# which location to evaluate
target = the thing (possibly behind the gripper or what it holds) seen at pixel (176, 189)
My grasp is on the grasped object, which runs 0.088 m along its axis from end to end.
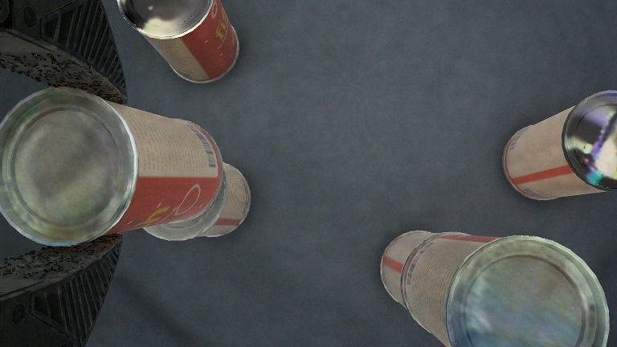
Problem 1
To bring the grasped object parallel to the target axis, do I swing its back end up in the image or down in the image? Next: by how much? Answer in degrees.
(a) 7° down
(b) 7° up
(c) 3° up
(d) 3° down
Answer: b
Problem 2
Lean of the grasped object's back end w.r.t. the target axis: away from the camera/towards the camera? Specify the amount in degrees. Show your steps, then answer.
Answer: Leading end at [173, 170]
50 mm back along its center line: [120, 168]
If it were straight, that would be at [137, 157]
The difference has a component of 12.3 px away from the camera
At about 2.51 px/mm, that's 12.3 / 2.51 = 4.9 mm
Its back end leans asin(4.9 / 50) = 6° that way, so its leading end points towards the camera
So: Away, 6°
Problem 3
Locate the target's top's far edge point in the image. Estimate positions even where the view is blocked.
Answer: [128, 174]
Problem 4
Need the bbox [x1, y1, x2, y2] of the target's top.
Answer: [126, 139, 227, 241]
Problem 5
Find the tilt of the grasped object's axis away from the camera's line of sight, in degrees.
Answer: 24°
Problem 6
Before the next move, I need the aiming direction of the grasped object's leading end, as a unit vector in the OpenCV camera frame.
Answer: [0.15, 0.01, 0.99]
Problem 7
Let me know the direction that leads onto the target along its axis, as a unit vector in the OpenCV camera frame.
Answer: [0.02, 0.10, 0.99]
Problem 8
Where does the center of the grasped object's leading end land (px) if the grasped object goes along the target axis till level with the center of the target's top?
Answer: [177, 172]
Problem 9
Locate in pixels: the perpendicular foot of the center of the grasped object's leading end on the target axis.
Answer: [173, 188]
